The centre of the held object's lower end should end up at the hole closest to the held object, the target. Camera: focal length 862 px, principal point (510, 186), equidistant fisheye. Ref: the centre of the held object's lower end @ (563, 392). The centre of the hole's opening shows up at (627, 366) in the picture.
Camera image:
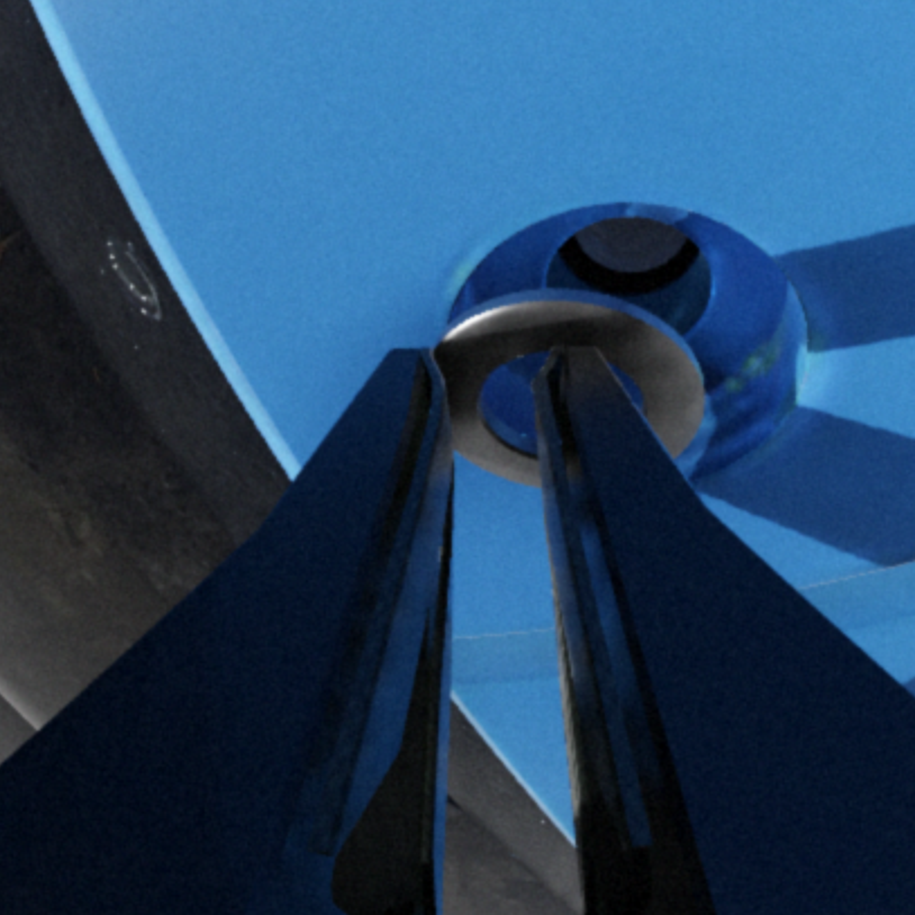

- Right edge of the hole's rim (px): (806, 373)
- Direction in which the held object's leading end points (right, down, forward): [0.12, -0.55, 0.82]
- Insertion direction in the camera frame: [0.12, -0.44, 0.89]
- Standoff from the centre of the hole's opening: 4 mm
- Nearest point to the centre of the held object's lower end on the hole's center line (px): (627, 387)
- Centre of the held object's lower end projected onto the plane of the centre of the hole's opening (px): (565, 372)
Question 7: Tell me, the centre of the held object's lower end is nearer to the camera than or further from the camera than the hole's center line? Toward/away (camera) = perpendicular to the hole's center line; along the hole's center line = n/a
Further
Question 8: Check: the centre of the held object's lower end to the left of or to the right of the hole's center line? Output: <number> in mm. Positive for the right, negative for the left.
-7
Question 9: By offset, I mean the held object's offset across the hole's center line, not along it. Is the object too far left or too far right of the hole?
left
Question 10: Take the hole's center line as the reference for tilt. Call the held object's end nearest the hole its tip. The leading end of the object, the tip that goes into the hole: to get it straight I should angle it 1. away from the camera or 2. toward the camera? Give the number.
1
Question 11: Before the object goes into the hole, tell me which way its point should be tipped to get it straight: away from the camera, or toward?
Away
